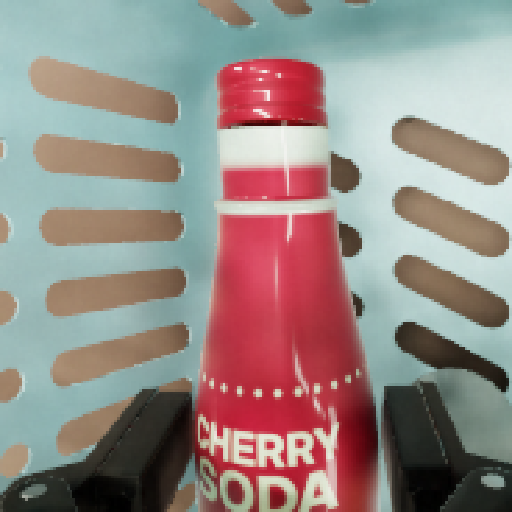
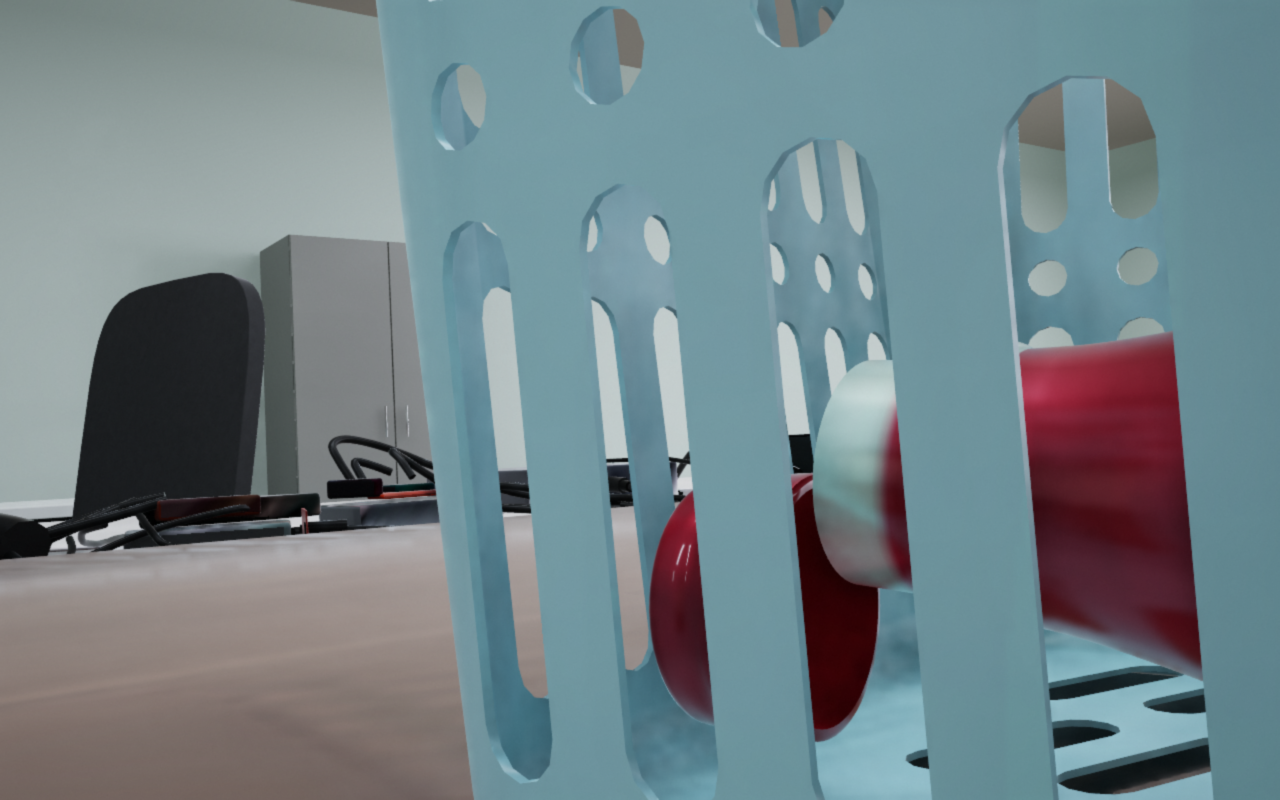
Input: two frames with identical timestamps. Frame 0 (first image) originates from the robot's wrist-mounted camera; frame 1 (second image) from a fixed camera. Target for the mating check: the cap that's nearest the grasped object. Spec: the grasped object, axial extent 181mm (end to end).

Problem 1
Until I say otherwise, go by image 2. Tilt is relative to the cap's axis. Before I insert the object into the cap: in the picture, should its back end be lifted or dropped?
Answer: Lifted
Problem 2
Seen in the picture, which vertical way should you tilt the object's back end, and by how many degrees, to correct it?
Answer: Up, 6°
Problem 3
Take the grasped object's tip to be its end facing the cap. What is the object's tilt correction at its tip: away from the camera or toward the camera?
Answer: The tip needs 3° toward the camera.
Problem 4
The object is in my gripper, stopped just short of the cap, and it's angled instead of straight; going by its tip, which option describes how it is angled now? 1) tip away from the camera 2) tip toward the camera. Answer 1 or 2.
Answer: 1
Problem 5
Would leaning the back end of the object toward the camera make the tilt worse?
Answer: Yes
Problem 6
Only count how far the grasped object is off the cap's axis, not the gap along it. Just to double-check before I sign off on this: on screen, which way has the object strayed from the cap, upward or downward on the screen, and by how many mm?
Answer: Upward, 17 mm
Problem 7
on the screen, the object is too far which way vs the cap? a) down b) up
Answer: b
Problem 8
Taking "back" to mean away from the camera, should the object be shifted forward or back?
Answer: forward
